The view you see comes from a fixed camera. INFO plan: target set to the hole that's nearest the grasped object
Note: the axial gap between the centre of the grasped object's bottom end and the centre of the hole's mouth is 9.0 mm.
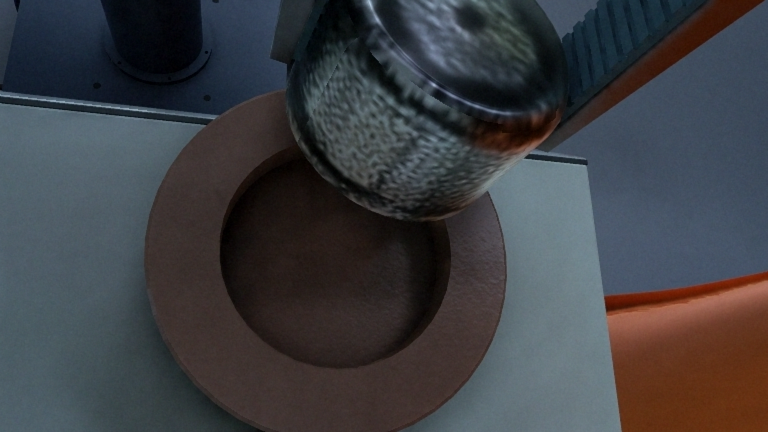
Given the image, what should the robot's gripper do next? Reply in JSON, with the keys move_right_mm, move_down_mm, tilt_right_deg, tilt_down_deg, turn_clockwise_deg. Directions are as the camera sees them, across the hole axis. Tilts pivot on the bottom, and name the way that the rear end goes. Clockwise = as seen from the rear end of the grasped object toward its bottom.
{"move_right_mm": -12.6, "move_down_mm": 35.2, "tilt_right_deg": -9, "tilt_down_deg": 11, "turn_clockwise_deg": 0}
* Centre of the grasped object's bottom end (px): [393, 123]
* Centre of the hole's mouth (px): [341, 247]
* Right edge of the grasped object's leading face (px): [487, 146]
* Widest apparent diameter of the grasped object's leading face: 226 px
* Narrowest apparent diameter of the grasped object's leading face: 158 px
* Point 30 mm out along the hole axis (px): [367, 214]
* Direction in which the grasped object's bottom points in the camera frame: [-0.41, 0.46, 0.79]
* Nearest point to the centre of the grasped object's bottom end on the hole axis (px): [348, 238]
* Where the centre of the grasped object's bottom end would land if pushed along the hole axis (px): [385, 136]
